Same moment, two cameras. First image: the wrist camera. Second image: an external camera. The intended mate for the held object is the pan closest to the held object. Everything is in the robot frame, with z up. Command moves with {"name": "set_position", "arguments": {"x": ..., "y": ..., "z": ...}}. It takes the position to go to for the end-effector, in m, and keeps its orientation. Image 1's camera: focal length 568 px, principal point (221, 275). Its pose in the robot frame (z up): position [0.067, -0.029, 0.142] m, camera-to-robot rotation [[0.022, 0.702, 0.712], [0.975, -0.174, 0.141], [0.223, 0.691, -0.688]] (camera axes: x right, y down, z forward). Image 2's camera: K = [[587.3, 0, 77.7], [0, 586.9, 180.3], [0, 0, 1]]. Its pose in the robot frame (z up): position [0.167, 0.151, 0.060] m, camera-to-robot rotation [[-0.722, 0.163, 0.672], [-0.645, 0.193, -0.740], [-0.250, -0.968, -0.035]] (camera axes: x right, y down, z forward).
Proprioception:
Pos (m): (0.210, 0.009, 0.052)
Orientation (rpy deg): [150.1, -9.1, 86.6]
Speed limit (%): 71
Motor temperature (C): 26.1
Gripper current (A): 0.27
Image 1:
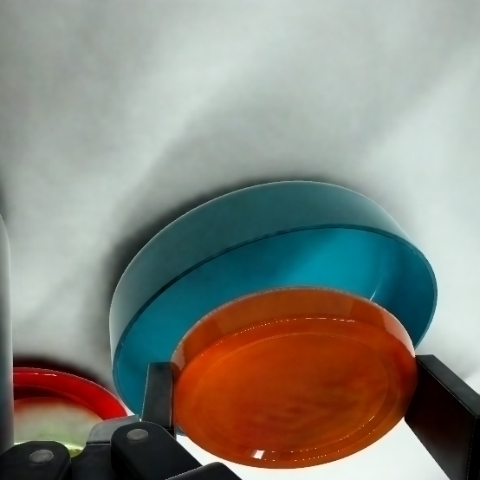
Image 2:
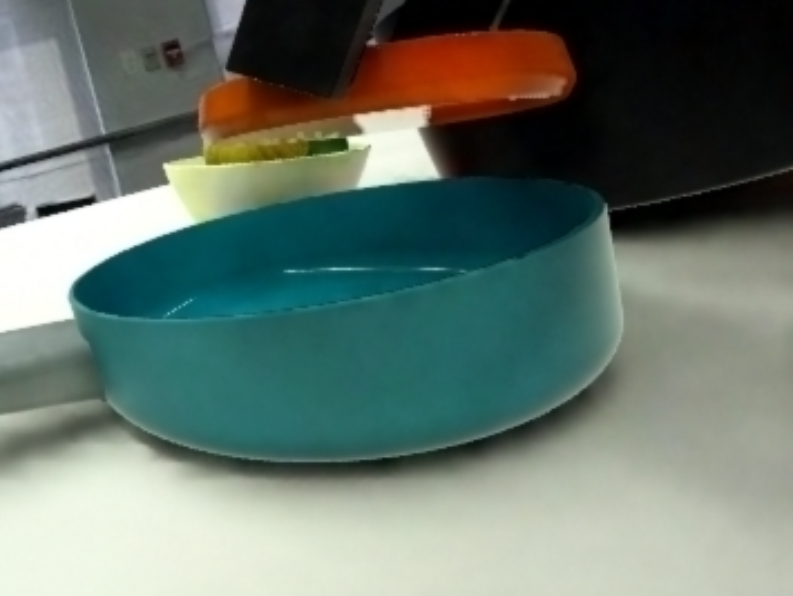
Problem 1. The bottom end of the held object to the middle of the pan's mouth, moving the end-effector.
{"name": "set_position", "arguments": {"x": 0.230, "y": 0.014, "z": 0.030}}
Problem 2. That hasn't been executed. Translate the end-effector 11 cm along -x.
{"name": "set_position", "arguments": {"x": 0.100, "y": 0.009, "z": 0.052}}
